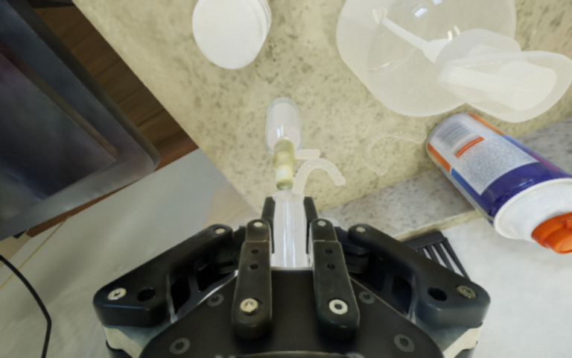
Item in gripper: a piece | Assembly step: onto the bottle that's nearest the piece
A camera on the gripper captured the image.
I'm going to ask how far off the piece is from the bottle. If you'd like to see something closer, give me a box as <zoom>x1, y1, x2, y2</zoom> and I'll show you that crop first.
<zoom>230, 160, 340, 270</zoom>
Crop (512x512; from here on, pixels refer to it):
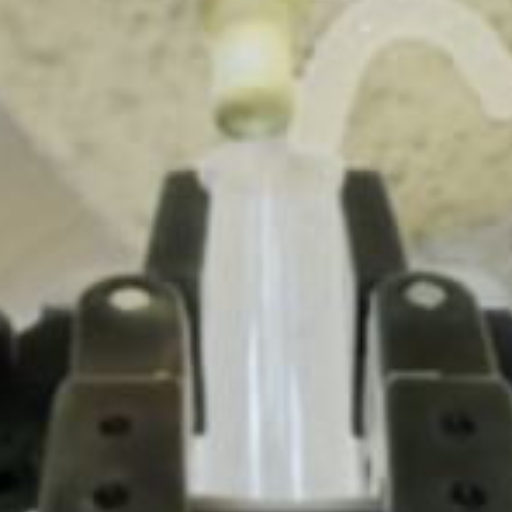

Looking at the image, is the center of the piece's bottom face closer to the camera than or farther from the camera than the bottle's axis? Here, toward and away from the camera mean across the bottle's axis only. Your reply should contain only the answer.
Farther
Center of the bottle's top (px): [253, 116]

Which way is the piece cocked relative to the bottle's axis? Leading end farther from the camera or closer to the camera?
Closer

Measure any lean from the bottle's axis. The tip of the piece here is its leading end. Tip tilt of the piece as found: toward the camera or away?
As found, the tip is tilted 25° toward the camera.
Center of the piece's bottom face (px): [270, 167]
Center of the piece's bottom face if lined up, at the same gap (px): [253, 138]
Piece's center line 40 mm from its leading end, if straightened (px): [276, 392]
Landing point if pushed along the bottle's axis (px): [269, 144]
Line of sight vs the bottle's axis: 38°
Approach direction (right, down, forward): [-0.01, -0.60, 0.80]

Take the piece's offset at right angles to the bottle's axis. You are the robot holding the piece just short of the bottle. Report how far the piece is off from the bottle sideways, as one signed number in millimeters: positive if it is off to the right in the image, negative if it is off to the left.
+2.3 mm

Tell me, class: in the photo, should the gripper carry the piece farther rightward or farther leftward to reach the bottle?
It should carry it farther leftward.
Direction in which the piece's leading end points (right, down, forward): [-0.01, -0.88, 0.47]
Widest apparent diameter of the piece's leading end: 146 px
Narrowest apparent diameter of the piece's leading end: 60 px
